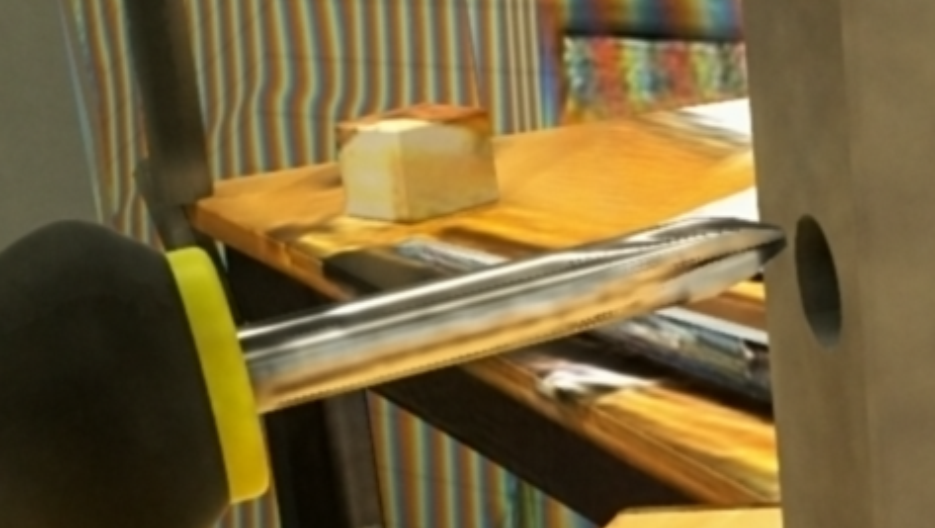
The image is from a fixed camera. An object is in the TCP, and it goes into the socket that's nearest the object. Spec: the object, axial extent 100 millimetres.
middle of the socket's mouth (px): [817, 283]
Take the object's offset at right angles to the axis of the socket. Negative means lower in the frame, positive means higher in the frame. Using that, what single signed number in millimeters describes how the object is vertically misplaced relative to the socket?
+3.7 mm
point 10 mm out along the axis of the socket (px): [680, 309]
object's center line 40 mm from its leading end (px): [193, 385]
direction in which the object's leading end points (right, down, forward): [0.89, -0.24, 0.39]
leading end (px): [784, 236]
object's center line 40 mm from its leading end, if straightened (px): [184, 343]
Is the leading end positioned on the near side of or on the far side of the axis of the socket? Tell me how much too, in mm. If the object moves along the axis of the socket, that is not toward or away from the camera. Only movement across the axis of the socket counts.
near side, 2.8 mm
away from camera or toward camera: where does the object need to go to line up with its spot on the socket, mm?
away from camera, 2.8 mm
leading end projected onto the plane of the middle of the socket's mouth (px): [819, 230]
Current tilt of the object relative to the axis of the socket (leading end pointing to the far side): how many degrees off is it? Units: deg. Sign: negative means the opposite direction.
-1
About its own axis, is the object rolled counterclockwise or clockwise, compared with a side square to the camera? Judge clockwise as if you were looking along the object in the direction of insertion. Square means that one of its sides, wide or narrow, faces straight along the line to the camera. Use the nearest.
clockwise
